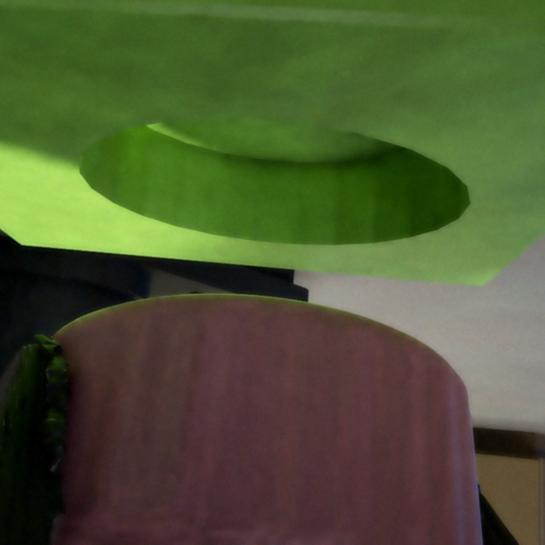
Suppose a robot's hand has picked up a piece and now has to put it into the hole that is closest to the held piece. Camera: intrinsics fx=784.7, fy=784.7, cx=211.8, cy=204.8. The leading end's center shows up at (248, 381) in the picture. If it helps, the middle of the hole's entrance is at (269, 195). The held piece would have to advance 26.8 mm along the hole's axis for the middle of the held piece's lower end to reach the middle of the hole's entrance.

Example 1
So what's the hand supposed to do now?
Tilt the piece's back end 17° away from the viewer, pivoting on its leading end. Shift the piece 5.3 mm away from the viewer. Then guide it straight in.
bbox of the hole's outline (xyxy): [79, 118, 470, 245]
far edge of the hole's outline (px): (264, 242)
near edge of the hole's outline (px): (277, 120)
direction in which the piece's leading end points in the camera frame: [0.09, -0.83, 0.55]
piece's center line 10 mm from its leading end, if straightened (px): (240, 463)
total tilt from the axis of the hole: 17°
